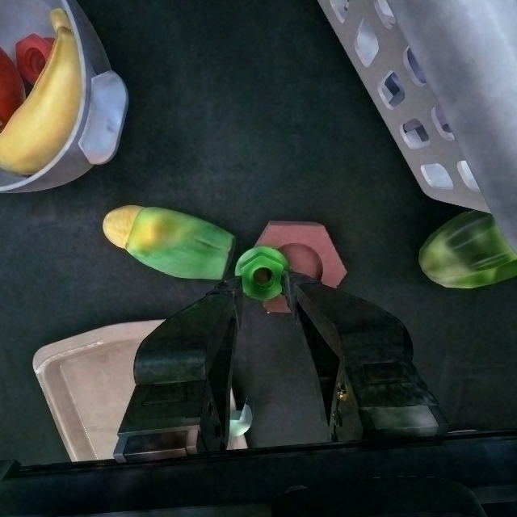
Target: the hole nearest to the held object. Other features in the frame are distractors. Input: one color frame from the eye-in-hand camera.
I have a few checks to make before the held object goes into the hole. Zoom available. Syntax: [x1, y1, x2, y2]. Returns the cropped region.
[180, 180, 360, 360]
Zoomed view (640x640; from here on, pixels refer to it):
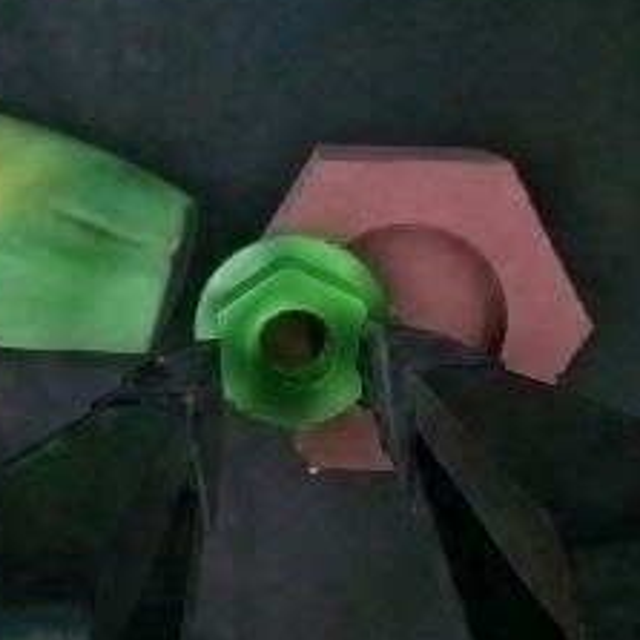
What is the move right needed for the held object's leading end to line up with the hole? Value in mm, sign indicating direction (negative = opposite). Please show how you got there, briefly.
Leading end at (292, 330), hole at (406, 322)
Gap along the axis ≈ 1.1 mm
Pushed straight in, it lands at (292, 329)
Its miss has a component of 113.7 px left
Scale that way ≈ 5.87 px/mm
Offset = 113.7 / 5.87 = 19.4 mm
So: 19.4
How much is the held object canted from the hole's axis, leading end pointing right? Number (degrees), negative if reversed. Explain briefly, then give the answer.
Leading end at (292, 330)
10 mm back along its center line: (293, 345)
If it were straight, that would be at (290, 347)
The difference has a component of 3.5 px right
At about 6.25 px/mm, that's 3.5 / 6.25 = 0.6 mm
Its tail end leans asin(0.6 / 10) = 3° that way, so its leading end points left
So: -3
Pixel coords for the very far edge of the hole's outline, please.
(415, 416)
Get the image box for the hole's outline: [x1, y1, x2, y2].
[305, 223, 507, 417]
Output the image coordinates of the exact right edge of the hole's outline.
(507, 310)
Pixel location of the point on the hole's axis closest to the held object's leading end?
(406, 323)
